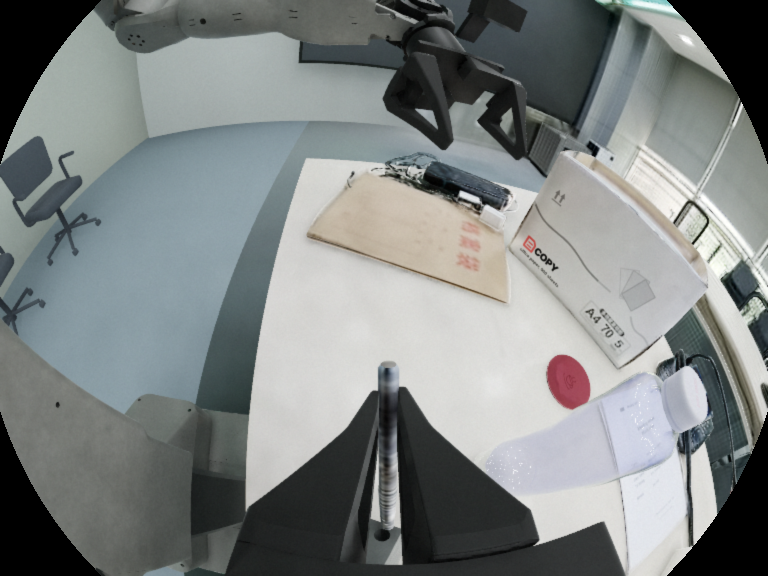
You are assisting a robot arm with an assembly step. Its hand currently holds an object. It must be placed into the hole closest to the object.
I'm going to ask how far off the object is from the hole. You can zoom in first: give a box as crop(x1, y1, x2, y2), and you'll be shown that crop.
crop(350, 476, 450, 576)
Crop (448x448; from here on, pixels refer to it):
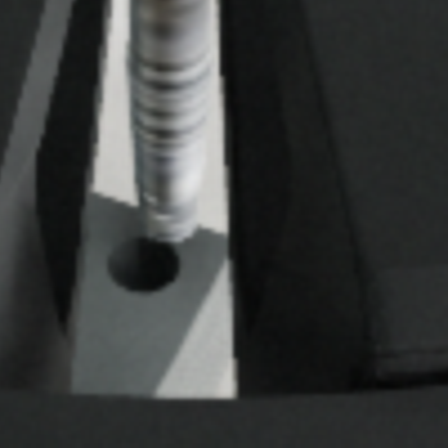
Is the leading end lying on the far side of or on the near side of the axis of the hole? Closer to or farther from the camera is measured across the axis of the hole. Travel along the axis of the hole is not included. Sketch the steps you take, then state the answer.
Leading end at (168, 223), hole at (143, 264)
Gap along the axis ≈ 6.3 mm
Pushed straight in, it lands at (169, 242)
Its miss has a component of 21.2 px to the far side
Scale that way ≈ 5.26 px/mm
Offset = 21.2 / 5.26 = 4.0 mm
Answer: far side
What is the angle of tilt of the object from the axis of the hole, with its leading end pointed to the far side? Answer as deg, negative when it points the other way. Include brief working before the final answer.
Leading end at (168, 223)
50 mm back along its center line: (169, 43)
If it were straight, that would be at (157, 30)
The difference has a component of 12.7 px to the near side
At about 6.03 px/mm, that's 12.7 / 6.03 = 2.1 mm
Its rear end leans asin(2.1 / 50) = 2° that way, so its leading end points to the far side
Answer: 2
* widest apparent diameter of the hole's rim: 74 px
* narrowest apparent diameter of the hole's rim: 56 px
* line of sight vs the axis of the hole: 28°
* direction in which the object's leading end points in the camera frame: [0.00, 0.97, 0.23]
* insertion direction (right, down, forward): [0.03, 0.98, 0.19]
